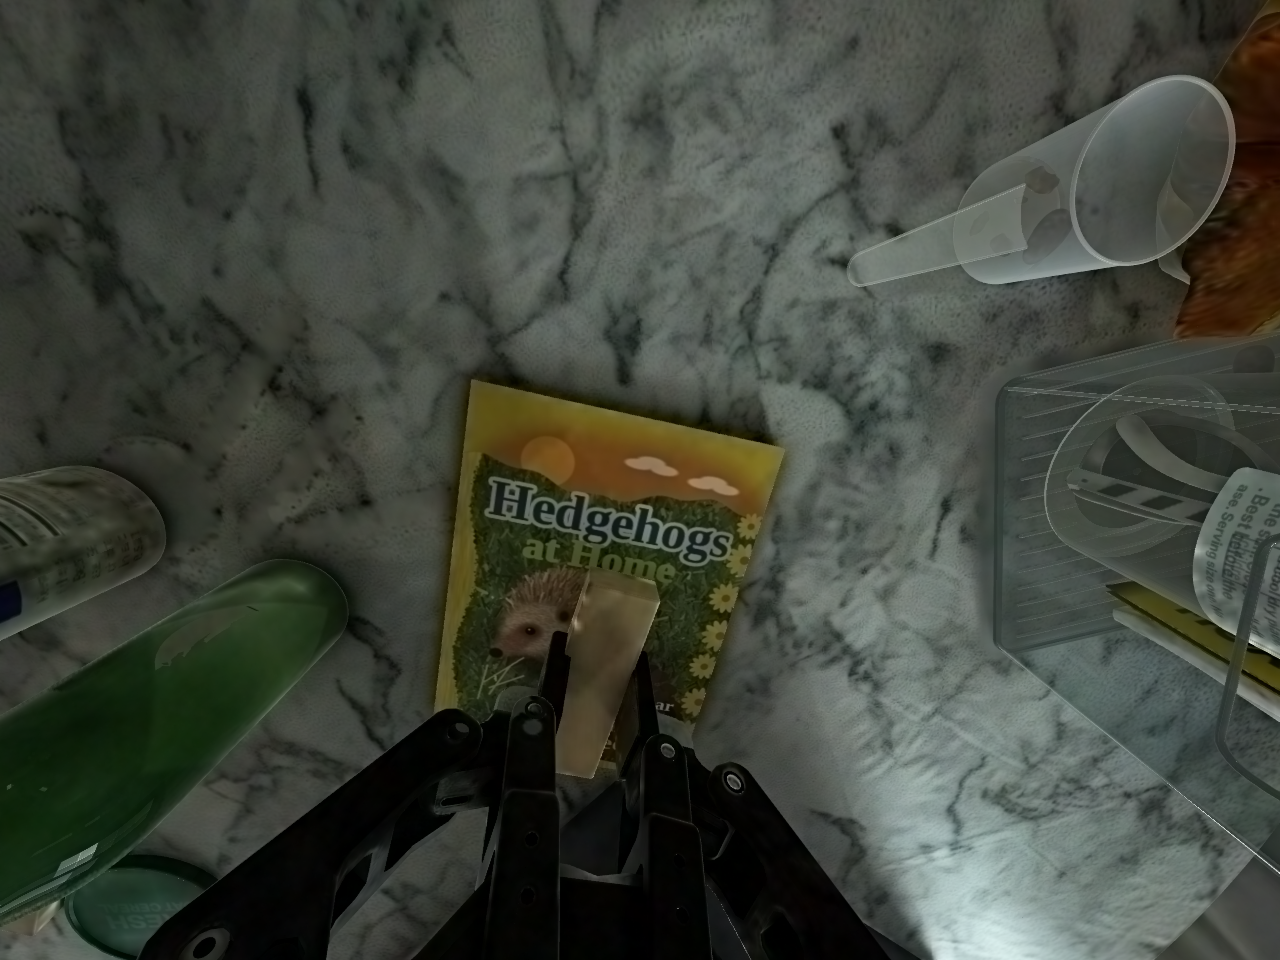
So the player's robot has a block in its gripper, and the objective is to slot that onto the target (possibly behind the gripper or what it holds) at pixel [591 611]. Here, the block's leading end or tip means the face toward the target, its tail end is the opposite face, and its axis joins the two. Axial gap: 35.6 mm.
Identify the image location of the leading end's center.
(592, 659)

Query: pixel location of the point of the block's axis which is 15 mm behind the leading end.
(591, 687)

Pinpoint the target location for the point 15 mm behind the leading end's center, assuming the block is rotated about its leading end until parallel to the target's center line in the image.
(589, 689)

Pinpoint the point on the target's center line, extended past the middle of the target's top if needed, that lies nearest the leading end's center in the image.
(586, 665)

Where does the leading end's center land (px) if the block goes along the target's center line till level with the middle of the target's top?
(596, 606)

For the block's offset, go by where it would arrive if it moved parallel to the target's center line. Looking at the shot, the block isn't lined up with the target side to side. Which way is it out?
Right

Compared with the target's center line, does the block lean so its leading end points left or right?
Left

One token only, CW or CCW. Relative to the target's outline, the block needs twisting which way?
CCW

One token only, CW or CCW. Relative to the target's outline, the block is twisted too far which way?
CW

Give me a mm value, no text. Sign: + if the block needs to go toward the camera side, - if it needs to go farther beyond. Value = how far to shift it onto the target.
-2.7

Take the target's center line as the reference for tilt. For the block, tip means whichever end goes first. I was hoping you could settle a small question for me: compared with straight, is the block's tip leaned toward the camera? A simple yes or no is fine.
No

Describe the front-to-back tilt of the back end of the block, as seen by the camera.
Leaning toward the camera

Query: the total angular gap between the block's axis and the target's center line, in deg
4°
